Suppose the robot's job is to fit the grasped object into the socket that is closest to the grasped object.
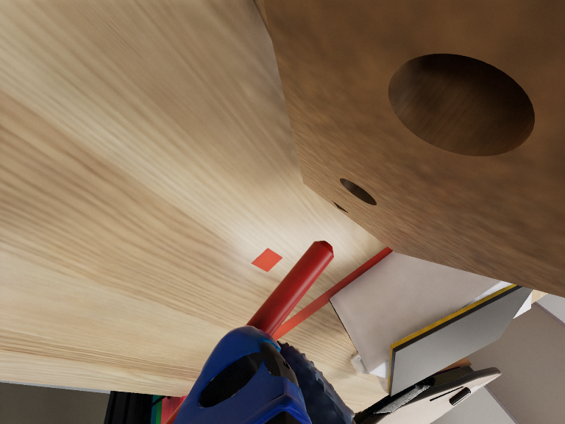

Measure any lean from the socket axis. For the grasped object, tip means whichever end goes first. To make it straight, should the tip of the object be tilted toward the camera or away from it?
The tip should be tilted 14° toward the camera.
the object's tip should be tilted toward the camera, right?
yes
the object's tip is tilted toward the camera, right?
no
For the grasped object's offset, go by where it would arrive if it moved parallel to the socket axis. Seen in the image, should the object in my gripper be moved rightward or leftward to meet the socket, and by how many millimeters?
Leftward, 3 mm
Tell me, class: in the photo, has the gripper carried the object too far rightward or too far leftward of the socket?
It has carried it too far rightward.
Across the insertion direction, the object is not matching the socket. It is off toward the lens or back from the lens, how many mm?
Back from the lens, 6 mm.
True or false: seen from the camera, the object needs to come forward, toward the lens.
True
